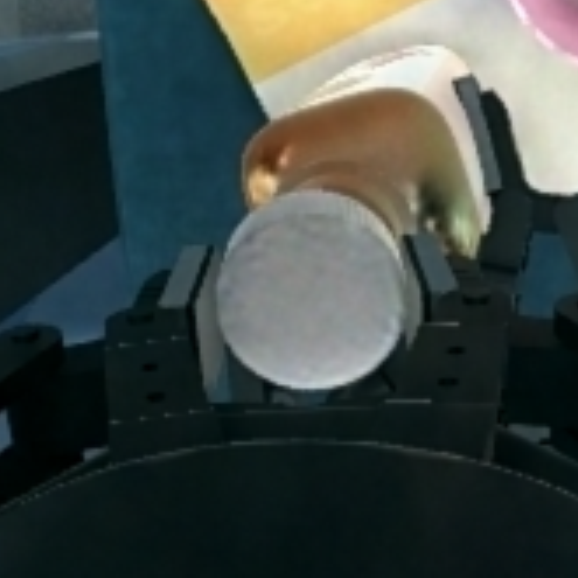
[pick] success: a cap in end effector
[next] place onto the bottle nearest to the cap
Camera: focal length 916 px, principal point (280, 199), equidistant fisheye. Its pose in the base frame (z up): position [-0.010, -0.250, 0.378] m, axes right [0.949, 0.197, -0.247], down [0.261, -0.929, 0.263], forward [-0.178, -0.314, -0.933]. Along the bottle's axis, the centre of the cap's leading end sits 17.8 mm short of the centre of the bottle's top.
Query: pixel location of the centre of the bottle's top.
(329, 250)
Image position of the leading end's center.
(312, 276)
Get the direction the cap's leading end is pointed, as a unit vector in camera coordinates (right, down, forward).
[0.03, -0.27, 0.96]
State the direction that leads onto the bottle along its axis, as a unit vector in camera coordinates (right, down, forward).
[0.25, -0.26, 0.93]
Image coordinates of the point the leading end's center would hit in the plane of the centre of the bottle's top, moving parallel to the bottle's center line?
(328, 250)
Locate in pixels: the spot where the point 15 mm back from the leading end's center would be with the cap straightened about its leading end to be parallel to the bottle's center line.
(295, 301)
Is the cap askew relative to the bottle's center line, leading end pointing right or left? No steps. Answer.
Left
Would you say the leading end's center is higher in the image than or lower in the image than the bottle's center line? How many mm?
0.0 mm
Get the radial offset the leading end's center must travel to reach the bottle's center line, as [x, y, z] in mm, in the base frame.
[0.2, 0.0, 0.0]
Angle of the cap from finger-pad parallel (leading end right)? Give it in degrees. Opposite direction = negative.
0
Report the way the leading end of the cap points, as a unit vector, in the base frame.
[-0.21, -0.05, -0.98]
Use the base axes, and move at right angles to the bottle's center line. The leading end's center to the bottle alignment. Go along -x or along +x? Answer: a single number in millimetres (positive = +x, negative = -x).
0.2
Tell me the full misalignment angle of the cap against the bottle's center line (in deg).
12°
